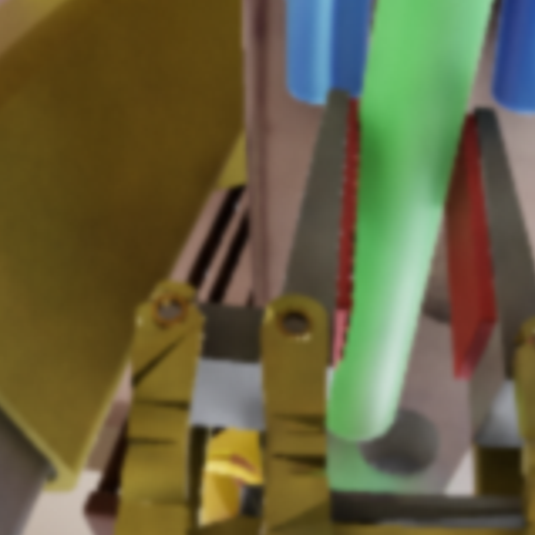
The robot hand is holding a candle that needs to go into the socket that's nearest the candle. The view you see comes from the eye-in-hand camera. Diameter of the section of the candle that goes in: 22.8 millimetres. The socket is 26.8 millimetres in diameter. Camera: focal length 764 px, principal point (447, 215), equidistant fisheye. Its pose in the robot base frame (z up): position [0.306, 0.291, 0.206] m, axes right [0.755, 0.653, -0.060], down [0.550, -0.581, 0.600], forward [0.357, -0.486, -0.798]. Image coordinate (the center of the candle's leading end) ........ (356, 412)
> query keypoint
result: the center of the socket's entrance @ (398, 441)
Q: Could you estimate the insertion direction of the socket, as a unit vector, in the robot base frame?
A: [0.58, -0.82, 0.00]
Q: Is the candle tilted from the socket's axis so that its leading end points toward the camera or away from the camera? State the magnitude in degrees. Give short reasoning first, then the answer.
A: Leading end at (356, 412)
50 mm back along its center line: (378, 290)
If it were straight, that would be at (359, 291)
The difference has a component of 3.4 px away from the camera
At about 2.68 px/mm, that's 3.4 / 2.68 = 1.3 mm
Its tail end leans asin(1.3 / 50) = 1° that way, so its leading end points toward the camera
Answer: Toward, 1°
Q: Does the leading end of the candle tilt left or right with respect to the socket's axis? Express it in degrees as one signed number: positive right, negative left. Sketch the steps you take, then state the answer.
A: Leading end at (356, 412)
50 mm back along its center line: (378, 290)
If it were straight, that would be at (359, 291)
The difference has a component of 18.5 px right
At about 3.91 px/mm, that's 18.5 / 3.91 = 4.7 mm
Its tail end leans asin(4.7 / 50) = 5° that way, so its leading end points left
Answer: -5
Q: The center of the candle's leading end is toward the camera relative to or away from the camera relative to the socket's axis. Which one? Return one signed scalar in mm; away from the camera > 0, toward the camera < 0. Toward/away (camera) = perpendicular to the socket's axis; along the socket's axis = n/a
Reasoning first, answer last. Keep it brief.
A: Leading end at (356, 412), socket at (398, 441)
Gap along the axis ≈ 16.1 mm
Pushed straight in, it lands at (355, 442)
Its miss has a component of 4.3 px toward the camera
Scale that way ≈ 2.53 px/mm
Offset = 4.3 / 2.53 = 1.7 mm
Answer: -1.7
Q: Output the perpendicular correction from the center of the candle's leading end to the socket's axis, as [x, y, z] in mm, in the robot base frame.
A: [11.0, 7.8, -2.7]
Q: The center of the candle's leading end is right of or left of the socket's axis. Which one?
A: Left
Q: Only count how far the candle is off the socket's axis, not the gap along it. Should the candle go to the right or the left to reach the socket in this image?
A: The right
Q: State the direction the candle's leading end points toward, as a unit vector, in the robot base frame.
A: [0.50, -0.87, 0.03]
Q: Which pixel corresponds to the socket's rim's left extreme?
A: (356, 438)
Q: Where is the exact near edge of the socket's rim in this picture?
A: (397, 476)
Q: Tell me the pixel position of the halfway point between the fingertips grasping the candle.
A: (404, 146)
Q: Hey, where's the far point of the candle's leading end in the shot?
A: (358, 383)
